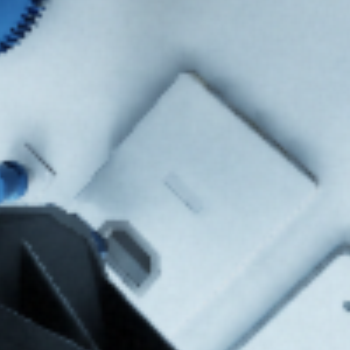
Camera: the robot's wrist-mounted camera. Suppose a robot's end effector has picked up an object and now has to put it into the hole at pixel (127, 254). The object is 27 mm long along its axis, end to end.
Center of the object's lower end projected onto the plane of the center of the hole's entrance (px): (99,227)
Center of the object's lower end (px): (83,235)
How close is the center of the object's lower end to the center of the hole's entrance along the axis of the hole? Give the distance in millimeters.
Unclear at this size: probably 6 to 25 mm. A closer look would help.
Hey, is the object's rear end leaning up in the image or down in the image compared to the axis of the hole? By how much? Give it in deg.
Hard to tell from this view: probably between 33° up and 4° down. I'd look again from closer, or from another side.
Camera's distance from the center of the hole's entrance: 17.9 cm
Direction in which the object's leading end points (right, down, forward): [0.42, 0.07, 0.91]
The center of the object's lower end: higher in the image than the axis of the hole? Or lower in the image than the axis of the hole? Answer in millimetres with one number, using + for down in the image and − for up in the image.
-7
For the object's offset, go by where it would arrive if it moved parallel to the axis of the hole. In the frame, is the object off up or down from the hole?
up
